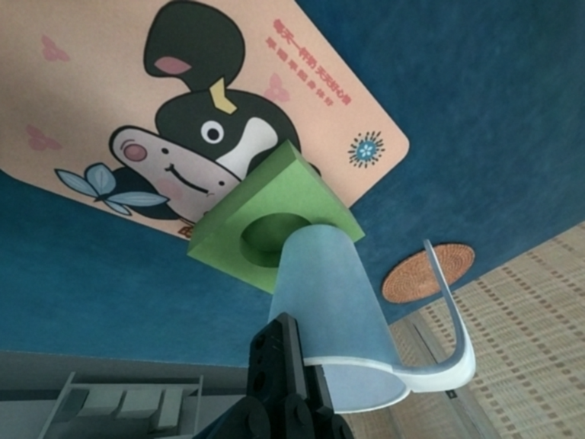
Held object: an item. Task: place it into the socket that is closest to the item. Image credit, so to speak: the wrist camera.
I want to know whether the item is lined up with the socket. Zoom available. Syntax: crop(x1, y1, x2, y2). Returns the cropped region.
crop(150, 139, 450, 439)
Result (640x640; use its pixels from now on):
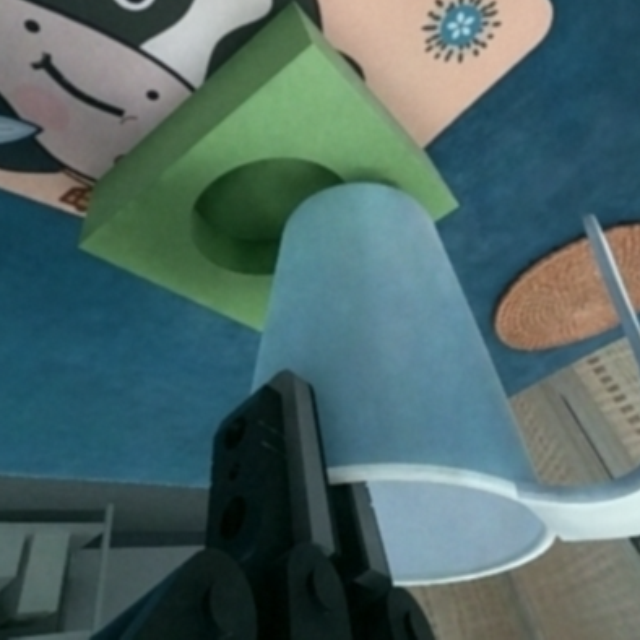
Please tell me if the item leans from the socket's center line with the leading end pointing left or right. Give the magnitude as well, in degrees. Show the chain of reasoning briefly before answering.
Leading end at (357, 237)
50 mm back along its center line: (367, 344)
If it were straight, that would be at (396, 347)
The difference has a component of 27.8 px left
At about 2.99 px/mm, that's 27.8 / 2.99 = 9.3 mm
Its tail end leans asin(9.3 / 50) = 11° that way, so its leading end points right
=> 11 degrees right
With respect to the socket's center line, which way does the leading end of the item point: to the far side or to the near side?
Far side
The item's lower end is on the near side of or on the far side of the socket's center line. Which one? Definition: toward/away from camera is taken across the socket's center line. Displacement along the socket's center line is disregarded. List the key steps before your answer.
Leading end at (357, 237), socket at (274, 222)
Gap along the axis ≈ 7.1 mm
Pushed straight in, it lands at (353, 225)
Its miss has a component of 23.0 px to the far side
Scale that way ≈ 1.61 px/mm
Offset = 23.0 / 1.61 = 14.3 mm
=> Far side
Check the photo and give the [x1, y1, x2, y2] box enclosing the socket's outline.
[189, 157, 354, 275]
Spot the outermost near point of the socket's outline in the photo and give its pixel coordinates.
(252, 161)
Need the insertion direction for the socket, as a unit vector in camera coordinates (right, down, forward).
[-0.18, -0.63, 0.75]
